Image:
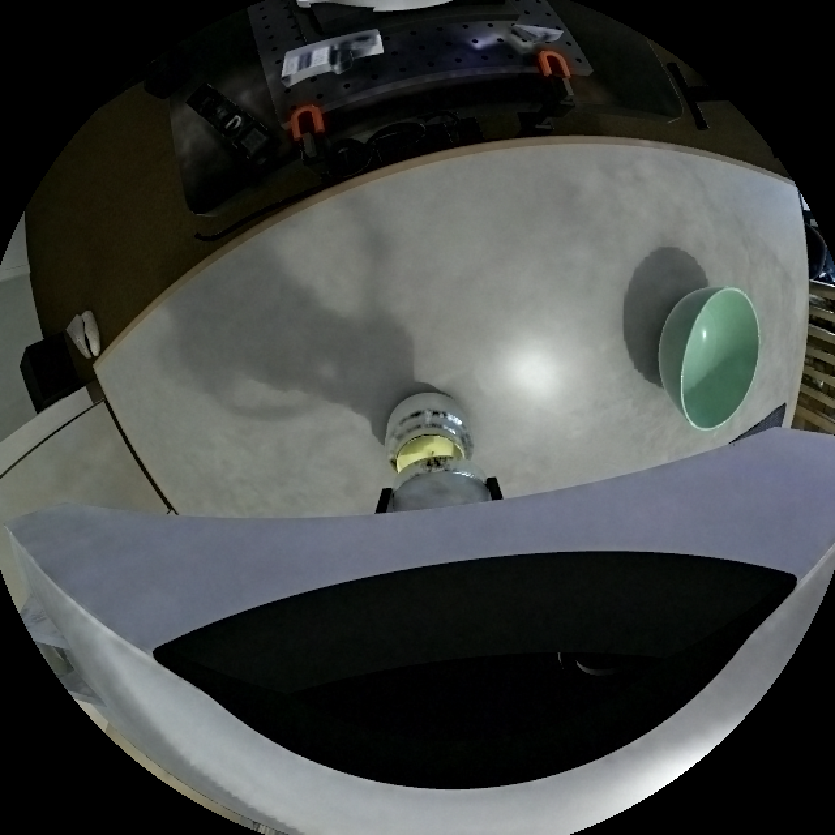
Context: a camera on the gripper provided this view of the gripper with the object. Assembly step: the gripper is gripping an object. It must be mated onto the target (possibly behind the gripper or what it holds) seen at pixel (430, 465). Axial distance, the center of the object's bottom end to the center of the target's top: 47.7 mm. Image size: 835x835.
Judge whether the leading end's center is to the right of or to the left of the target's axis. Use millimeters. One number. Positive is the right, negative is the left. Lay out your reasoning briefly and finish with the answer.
Leading end at (440, 488), target at (430, 465)
Gap along the axis ≈ 47.7 mm
Pushed straight on, it lands at (437, 450)
Its miss has a component of 8.0 px to the right
Scale that way ≈ 1.23 px/mm
Offset = 8.0 / 1.23 = 6.5 mm
Answer: +6.5

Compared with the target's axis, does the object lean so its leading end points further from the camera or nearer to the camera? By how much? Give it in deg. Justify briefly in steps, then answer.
Leading end at (440, 488)
10 mm back along its center line: (441, 500)
If it were straight, that would be at (441, 498)
The difference has a component of 2.3 px further from the camera
At about 1.14 px/mm, that's 2.3 / 1.14 = 2.0 mm
Its rear end leans asin(2.0 / 10) = 12° that way, so its leading end points nearer to the camera
Answer: 12° nearer

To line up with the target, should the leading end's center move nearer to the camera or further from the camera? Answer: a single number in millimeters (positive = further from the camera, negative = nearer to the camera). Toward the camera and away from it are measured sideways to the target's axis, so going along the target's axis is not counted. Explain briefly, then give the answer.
Leading end at (440, 488), target at (430, 465)
Gap along the axis ≈ 47.7 mm
Pushed straight on, it lands at (437, 450)
Its miss has a component of 13.7 px nearer to the camera
Scale that way ≈ 1.02 px/mm
Offset = 13.7 / 1.02 = 13.4 mm
Answer: +13.4

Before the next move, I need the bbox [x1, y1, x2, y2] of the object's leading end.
[392, 455, 488, 515]

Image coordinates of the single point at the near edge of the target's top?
(428, 434)

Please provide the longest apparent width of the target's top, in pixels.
69

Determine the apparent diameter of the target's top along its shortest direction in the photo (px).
57

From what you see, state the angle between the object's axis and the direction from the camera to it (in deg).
51

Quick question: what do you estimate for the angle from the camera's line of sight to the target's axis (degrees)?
35

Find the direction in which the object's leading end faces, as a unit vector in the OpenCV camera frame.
[0.01, -0.61, 0.79]
